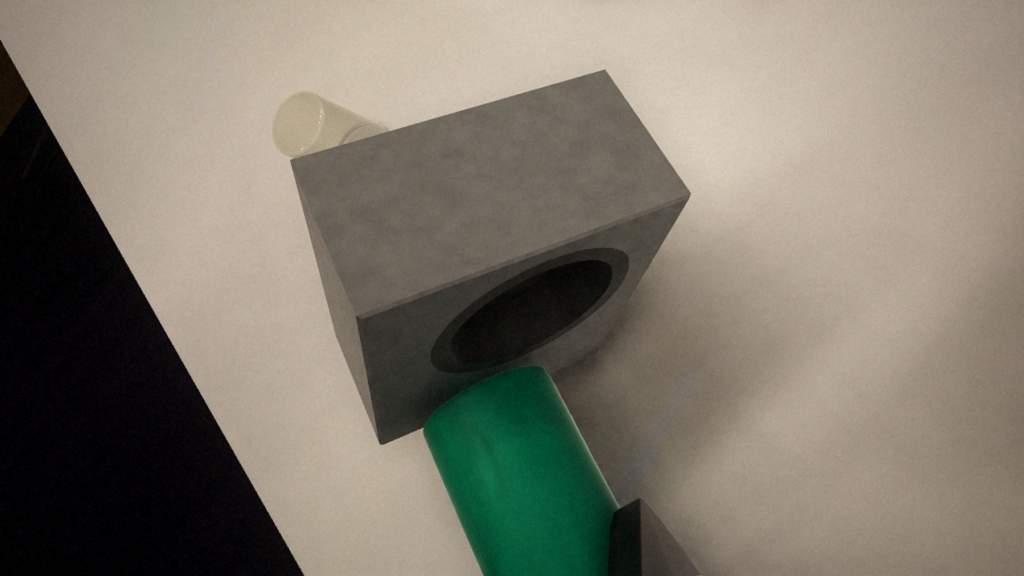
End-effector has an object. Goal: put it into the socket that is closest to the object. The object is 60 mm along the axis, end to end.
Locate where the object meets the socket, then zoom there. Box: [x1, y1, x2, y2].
[220, 86, 710, 576]
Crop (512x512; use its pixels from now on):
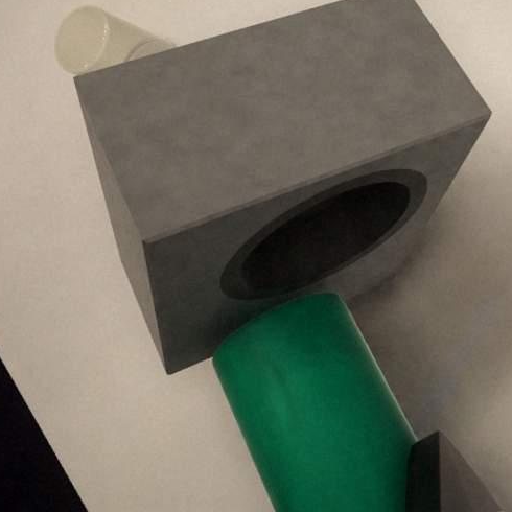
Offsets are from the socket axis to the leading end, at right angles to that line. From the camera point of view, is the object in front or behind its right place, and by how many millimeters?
Behind, 21.1 mm
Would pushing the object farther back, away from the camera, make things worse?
Yes
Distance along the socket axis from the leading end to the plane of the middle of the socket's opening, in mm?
5.5 mm
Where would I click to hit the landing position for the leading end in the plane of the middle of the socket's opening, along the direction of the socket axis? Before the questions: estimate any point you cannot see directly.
[266, 306]
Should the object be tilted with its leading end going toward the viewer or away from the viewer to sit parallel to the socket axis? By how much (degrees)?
1° toward
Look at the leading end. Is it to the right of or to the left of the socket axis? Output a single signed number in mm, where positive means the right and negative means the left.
-16.8
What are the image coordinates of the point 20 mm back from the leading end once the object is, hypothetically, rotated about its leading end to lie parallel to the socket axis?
[319, 415]
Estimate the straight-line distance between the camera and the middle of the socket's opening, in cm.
13.7 cm
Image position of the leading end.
[277, 328]
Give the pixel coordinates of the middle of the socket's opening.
[326, 239]
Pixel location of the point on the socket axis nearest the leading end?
[339, 264]
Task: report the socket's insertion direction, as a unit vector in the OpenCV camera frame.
[-0.44, -0.82, 0.37]
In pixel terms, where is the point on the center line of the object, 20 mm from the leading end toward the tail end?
[319, 415]
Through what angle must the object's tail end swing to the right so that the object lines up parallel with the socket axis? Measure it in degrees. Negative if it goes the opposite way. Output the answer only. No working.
0
